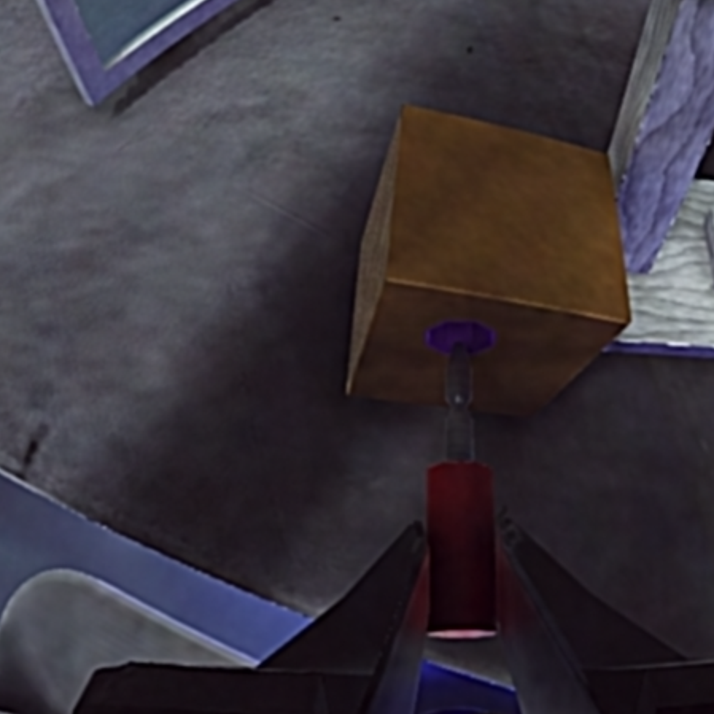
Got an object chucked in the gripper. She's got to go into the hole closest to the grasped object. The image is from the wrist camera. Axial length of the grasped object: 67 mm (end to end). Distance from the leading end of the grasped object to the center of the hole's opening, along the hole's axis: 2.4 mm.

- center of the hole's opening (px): (460, 338)
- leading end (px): (458, 343)
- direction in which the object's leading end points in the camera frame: [-0.03, -0.92, 0.39]
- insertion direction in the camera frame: [-0.01, -0.94, 0.35]
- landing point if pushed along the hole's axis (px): (458, 334)
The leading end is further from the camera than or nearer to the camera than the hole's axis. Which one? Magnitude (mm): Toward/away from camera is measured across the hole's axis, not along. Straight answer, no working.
2 mm nearer
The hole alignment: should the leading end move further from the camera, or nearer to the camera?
further
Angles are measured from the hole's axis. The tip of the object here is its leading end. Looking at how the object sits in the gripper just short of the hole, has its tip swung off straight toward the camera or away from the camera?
Its tip has swung 3° away from the camera.
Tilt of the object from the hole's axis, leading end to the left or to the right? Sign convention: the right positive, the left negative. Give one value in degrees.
-1
